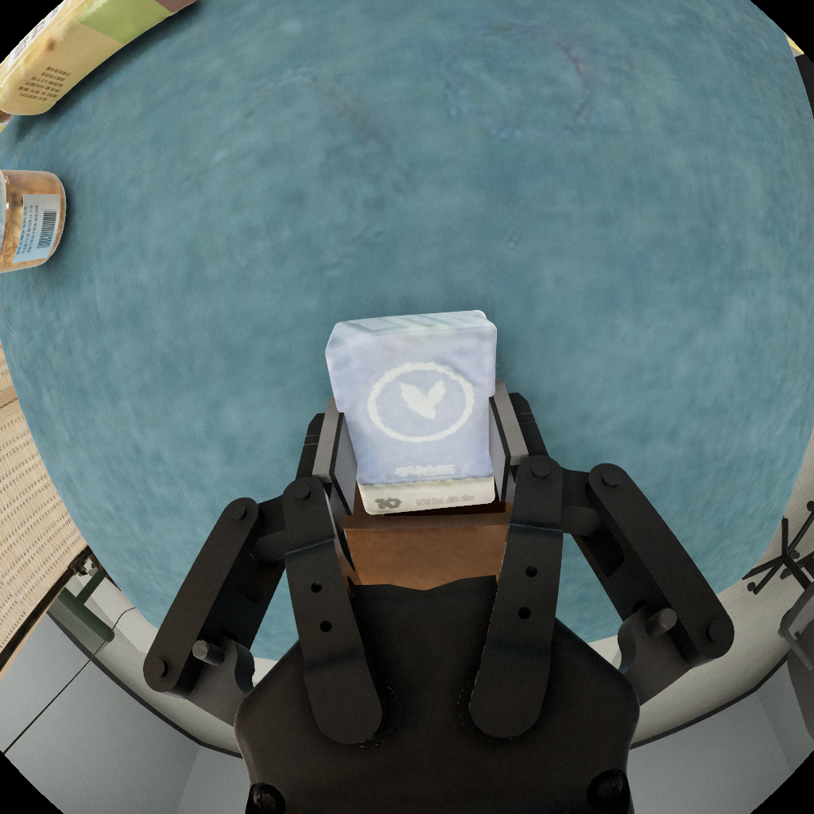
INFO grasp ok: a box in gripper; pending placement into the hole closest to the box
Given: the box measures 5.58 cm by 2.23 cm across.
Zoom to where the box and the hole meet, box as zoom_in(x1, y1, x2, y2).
zoom_in(230, 230, 540, 540)
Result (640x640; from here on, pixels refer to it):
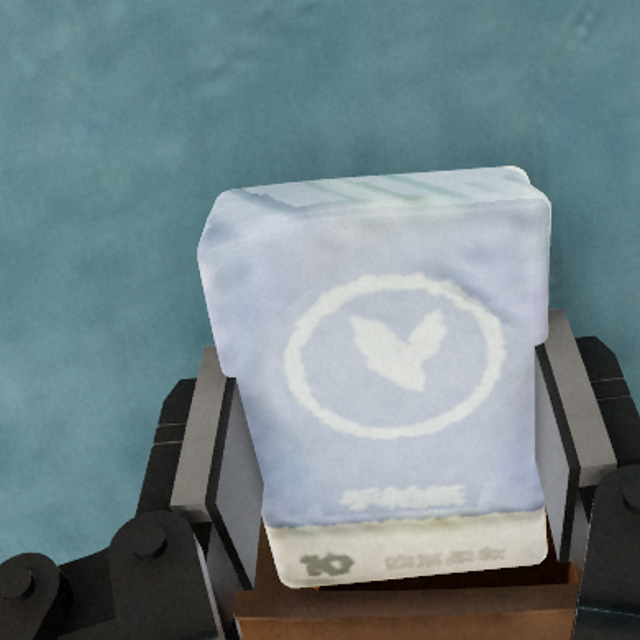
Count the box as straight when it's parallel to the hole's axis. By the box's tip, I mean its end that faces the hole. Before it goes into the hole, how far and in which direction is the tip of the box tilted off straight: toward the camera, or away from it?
9° away from the camera
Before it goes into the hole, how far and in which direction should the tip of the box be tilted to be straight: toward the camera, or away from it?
9° toward the camera
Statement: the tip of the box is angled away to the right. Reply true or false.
true
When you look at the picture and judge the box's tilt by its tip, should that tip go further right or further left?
The tip should go further left.
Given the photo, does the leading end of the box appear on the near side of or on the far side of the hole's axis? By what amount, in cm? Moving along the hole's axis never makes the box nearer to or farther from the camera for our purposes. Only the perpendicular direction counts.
Near side, 0.34 cm
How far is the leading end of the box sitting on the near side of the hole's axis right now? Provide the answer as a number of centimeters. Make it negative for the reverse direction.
+0.34
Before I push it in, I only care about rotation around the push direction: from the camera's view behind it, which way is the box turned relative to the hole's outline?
Counterclockwise
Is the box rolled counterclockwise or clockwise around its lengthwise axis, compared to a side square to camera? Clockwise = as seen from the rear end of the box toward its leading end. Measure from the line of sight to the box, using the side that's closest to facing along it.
Clockwise
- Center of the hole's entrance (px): (445, 550)
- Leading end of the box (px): (408, 546)
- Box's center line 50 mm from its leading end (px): (383, 333)
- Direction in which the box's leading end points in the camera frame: [0.12, 0.85, 0.51]
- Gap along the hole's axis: 0.39 cm
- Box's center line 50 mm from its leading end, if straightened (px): (397, 314)
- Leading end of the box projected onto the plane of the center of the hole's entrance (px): (409, 561)
